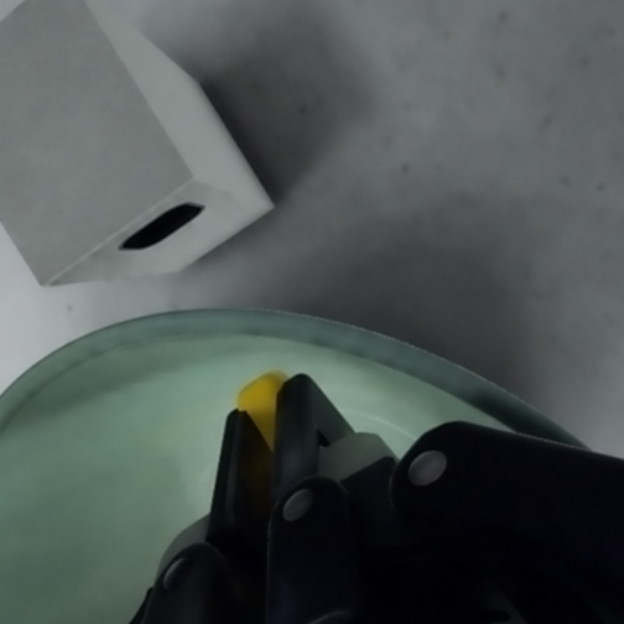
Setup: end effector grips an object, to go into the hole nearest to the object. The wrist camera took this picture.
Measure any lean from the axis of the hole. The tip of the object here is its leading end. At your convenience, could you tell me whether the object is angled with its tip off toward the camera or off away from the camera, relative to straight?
Away
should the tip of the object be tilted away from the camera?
no
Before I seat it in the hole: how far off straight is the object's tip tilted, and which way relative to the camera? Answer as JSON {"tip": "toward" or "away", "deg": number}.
{"tip": "away", "deg": 7}
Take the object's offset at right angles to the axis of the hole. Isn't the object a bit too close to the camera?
Yes
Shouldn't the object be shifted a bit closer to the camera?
No
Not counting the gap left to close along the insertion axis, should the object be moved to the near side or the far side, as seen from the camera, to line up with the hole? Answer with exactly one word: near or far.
far
